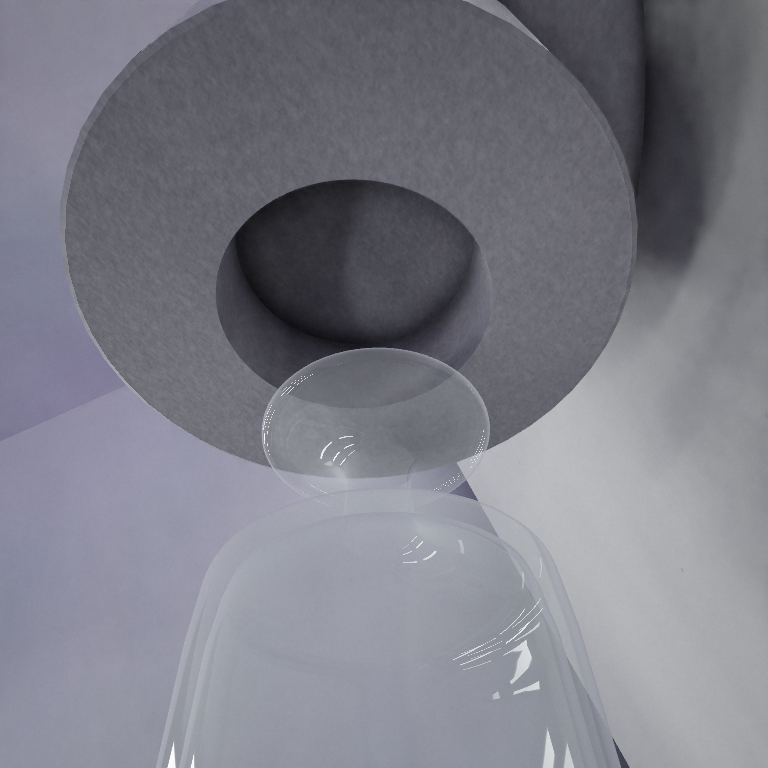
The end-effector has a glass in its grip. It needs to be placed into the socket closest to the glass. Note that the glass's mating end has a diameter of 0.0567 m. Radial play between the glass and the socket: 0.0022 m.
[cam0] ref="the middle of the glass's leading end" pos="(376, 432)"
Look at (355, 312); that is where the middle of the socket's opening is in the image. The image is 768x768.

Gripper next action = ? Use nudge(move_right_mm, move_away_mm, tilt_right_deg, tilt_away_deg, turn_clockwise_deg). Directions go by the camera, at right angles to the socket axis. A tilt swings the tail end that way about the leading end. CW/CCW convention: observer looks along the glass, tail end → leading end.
nudge(-4.4, -32.2, 0, 2, 0)
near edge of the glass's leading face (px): (375, 344)
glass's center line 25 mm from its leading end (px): (378, 514)
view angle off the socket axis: 36°
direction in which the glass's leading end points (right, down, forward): [-0.03, -0.65, 0.76]
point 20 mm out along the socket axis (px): (355, 372)
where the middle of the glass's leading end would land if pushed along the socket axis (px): (375, 412)
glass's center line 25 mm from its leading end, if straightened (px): (378, 516)
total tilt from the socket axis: 2°
